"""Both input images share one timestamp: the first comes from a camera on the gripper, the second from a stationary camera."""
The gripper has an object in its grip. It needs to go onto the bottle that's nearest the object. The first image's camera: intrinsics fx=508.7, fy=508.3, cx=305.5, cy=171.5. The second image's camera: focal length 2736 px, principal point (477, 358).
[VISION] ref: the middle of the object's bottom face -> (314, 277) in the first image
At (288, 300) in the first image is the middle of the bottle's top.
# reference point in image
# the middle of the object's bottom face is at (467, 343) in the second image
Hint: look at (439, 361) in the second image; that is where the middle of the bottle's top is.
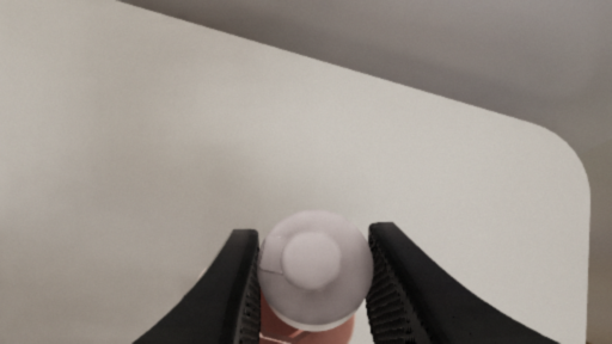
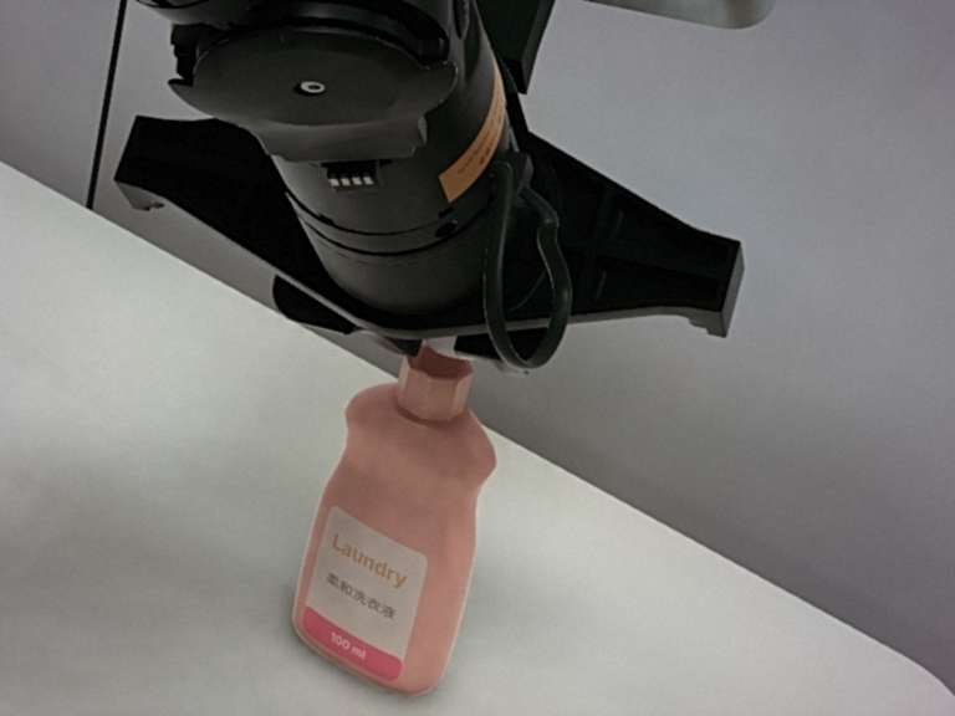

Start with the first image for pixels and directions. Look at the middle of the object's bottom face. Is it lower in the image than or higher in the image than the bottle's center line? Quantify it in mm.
5.2 mm higher
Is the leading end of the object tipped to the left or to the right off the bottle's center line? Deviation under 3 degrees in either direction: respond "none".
right
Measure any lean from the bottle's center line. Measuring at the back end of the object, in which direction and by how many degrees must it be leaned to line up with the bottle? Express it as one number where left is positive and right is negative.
-10°
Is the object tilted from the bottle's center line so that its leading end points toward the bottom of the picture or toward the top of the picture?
down
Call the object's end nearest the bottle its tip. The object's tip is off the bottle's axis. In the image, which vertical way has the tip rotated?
Down
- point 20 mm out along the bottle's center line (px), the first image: (301, 294)
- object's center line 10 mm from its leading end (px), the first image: (314, 268)
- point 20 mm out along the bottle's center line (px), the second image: (454, 303)
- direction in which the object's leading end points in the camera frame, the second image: [-0.08, 0.91, 0.40]
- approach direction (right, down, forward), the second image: [-0.21, 0.83, 0.52]
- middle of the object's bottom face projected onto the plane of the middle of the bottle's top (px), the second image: (463, 360)
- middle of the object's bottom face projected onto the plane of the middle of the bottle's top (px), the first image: (309, 279)
